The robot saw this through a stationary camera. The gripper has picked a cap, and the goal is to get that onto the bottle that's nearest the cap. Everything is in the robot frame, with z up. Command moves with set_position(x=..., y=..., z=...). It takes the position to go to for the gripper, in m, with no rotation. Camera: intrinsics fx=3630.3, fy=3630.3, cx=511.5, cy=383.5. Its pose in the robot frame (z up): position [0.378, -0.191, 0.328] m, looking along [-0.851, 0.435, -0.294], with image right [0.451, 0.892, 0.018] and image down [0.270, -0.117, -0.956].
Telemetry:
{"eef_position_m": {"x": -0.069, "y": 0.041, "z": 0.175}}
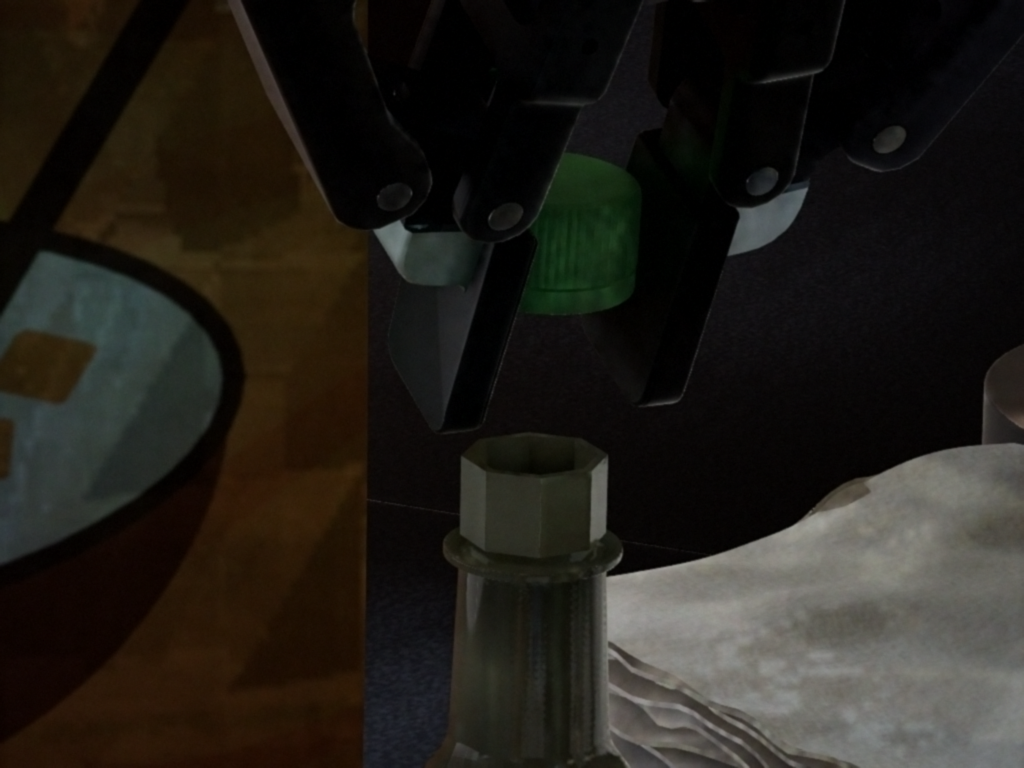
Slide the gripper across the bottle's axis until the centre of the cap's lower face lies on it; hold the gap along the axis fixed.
set_position(x=-0.069, y=0.040, z=0.175)
